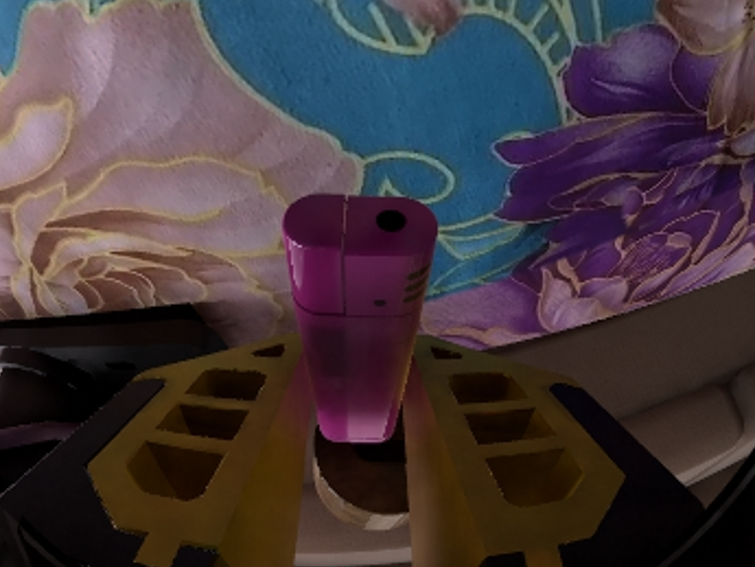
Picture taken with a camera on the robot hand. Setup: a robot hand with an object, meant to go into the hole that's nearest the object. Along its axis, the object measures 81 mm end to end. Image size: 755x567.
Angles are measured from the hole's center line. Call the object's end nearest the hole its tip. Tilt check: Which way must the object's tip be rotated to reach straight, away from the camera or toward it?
The tip must be rotated 3° toward the camera.
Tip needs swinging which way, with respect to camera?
Toward the camera.
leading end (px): (357, 425)
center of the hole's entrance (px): (389, 444)
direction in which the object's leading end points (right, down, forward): [0.01, 0.76, 0.65]
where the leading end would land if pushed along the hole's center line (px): (354, 437)
